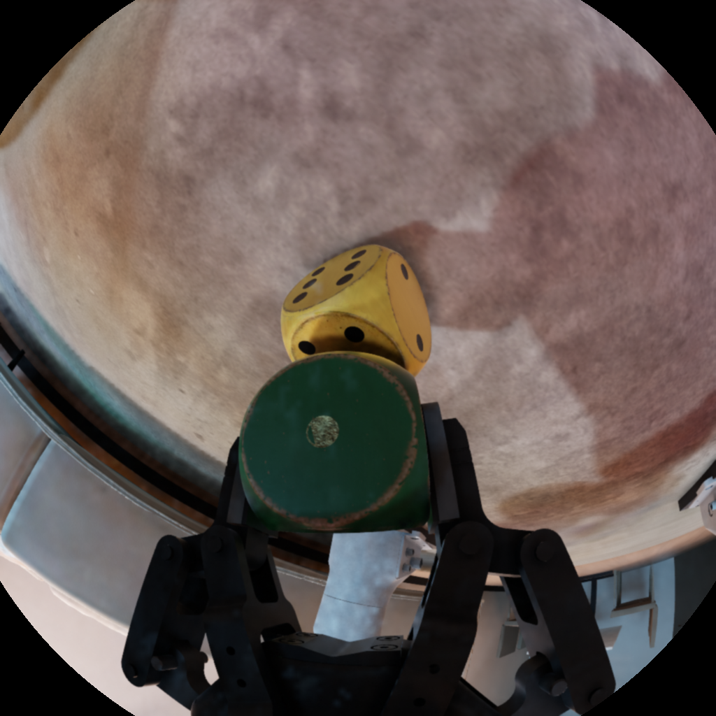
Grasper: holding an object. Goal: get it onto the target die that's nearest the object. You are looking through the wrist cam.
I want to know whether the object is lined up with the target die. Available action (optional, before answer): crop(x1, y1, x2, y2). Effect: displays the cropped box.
crop(180, 240, 520, 580)
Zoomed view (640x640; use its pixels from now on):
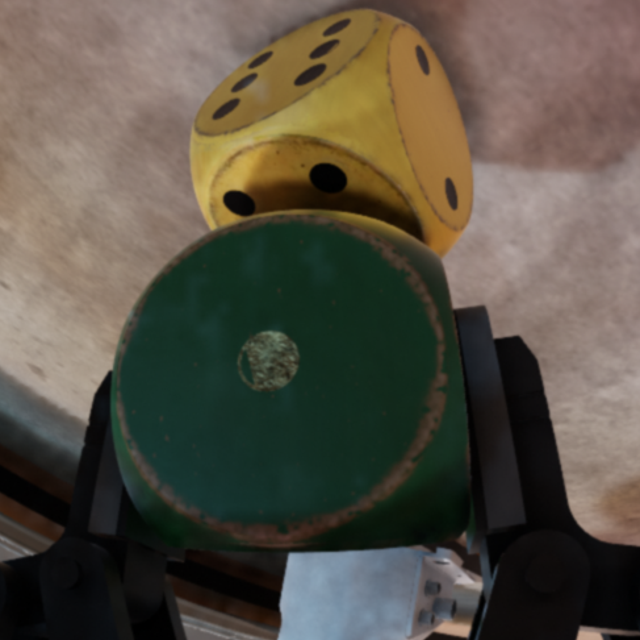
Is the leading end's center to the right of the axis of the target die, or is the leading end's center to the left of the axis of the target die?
right
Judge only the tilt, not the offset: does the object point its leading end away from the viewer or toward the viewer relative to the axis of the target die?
toward
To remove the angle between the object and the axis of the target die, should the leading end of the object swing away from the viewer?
yes
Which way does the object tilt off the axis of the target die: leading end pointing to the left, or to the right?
left
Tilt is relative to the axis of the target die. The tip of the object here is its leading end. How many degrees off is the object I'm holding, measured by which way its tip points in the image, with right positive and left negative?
-18°
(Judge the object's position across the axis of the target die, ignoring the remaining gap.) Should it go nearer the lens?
Yes
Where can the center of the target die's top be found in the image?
(308, 229)
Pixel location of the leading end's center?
(305, 277)
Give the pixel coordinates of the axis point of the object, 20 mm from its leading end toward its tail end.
(307, 379)
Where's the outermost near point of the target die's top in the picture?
(340, 140)
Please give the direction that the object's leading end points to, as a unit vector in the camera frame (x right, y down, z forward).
[-0.04, -0.84, 0.55]
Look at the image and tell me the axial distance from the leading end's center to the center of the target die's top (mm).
10
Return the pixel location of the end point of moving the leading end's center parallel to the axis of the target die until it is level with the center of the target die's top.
(318, 240)
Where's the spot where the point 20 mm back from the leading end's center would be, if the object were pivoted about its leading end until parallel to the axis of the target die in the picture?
(273, 367)
